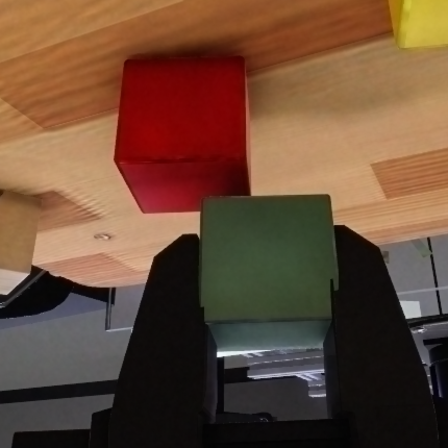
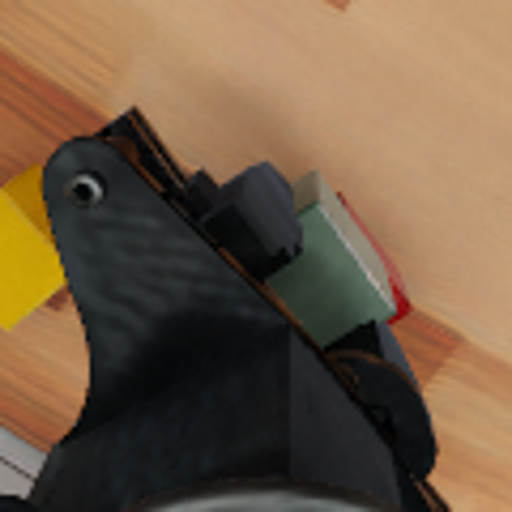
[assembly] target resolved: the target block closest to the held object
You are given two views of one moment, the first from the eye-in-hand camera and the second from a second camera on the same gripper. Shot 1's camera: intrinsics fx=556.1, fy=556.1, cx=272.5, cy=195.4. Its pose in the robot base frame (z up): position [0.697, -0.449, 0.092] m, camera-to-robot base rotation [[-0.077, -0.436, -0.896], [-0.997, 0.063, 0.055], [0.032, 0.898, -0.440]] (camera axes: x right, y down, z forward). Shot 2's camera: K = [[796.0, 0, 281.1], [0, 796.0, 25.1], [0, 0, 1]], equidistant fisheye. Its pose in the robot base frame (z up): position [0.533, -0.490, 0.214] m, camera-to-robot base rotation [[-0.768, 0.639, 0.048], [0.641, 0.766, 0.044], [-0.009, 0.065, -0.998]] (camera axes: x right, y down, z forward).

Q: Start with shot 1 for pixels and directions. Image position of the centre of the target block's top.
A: [188, 189]
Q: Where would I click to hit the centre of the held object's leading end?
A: [265, 221]
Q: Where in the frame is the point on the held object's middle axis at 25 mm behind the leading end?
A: [268, 322]
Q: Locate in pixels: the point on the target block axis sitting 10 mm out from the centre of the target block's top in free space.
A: [187, 226]
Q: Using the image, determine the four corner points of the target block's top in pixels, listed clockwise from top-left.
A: [111, 162], [246, 157], [252, 212], [140, 215]
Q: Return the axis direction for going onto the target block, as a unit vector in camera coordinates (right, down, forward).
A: [-0.03, -0.90, 0.44]
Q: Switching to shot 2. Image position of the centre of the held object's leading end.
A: [298, 249]
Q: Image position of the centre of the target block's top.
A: [333, 301]
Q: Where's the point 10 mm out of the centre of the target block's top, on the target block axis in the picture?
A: [335, 317]
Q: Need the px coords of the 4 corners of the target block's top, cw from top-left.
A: [249, 288], [347, 222], [415, 311], [319, 373]
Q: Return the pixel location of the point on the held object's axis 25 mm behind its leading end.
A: [298, 291]
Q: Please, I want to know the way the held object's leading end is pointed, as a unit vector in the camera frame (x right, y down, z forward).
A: [0.02, -0.06, 1.00]
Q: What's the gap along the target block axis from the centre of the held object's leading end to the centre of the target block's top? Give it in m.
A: 0.0080 m
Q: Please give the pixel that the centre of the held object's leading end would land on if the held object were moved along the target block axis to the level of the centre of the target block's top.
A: [298, 238]
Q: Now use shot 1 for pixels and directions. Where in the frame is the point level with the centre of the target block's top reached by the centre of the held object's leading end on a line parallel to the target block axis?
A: [264, 191]
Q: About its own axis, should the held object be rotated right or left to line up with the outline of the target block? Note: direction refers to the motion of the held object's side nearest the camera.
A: left
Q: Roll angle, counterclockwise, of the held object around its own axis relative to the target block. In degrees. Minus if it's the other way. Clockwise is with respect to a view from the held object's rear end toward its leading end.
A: -2
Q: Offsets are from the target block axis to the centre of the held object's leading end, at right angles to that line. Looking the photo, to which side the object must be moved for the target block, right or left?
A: Left
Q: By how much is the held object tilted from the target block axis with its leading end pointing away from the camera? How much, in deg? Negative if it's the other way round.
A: 1
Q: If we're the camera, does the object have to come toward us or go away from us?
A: toward us
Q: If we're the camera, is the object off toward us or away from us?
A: away from us
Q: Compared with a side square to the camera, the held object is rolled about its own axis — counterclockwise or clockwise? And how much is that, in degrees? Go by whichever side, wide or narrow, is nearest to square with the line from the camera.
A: clockwise, 1 deg
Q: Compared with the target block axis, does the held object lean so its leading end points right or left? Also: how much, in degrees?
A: 0 deg
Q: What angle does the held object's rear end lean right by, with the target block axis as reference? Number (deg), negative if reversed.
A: 0
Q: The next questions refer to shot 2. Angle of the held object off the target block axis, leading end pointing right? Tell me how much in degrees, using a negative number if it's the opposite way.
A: 1
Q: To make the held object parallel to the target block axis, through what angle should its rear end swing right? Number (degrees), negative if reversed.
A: 1
